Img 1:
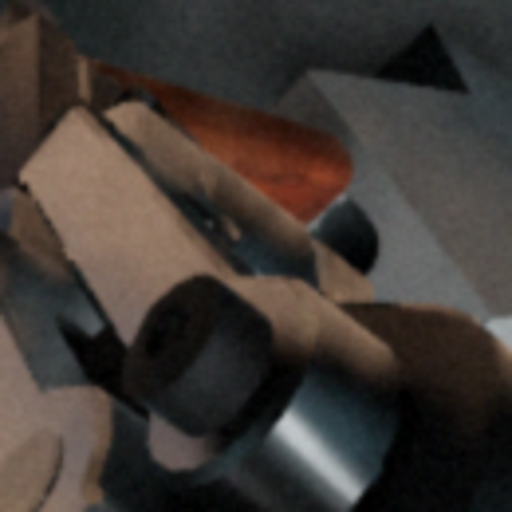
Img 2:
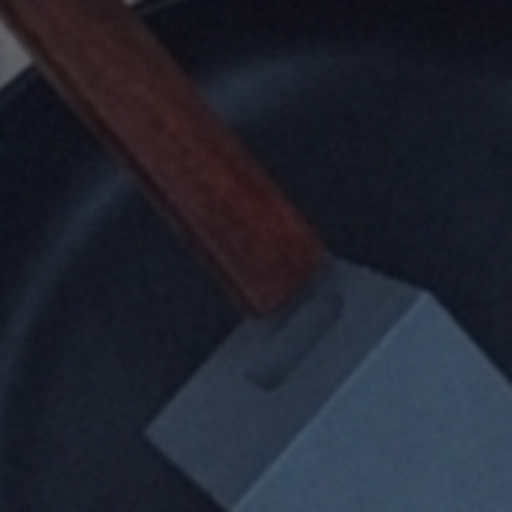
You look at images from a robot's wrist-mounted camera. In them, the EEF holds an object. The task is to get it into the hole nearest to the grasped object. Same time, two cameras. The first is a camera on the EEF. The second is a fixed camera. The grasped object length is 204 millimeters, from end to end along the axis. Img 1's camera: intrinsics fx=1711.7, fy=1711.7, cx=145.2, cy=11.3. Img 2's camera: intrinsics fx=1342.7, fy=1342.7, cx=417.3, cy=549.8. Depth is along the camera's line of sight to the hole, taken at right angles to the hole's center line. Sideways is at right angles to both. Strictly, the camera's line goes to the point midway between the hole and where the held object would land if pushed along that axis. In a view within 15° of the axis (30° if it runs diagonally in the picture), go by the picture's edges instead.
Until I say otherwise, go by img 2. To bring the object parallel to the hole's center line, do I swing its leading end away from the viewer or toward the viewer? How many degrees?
4° away
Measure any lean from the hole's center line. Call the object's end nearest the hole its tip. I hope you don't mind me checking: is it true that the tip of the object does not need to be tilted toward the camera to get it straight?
Yes
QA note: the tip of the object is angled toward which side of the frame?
Left
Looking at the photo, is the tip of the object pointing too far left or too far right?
It's pointing too far left.
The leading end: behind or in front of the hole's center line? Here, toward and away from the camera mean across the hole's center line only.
behind
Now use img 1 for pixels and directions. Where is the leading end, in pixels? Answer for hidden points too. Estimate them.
[304, 185]
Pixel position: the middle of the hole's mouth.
[316, 257]
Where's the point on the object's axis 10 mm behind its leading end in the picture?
[271, 176]
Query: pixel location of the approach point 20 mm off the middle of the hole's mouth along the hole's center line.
[245, 259]
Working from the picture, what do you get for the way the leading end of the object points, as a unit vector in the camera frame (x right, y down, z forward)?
[0.52, 0.20, 0.83]
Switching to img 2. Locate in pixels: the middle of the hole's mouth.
[296, 339]
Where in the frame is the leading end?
[289, 286]
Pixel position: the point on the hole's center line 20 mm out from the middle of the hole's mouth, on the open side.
[211, 254]
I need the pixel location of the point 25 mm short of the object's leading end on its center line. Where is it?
[190, 166]
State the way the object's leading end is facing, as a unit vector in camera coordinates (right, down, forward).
[0.57, 0.65, 0.51]
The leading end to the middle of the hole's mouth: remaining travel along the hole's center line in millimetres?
4 mm
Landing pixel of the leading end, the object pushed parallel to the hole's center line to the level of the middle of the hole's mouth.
[303, 301]
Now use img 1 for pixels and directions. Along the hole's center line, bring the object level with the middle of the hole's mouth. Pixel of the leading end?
[316, 185]
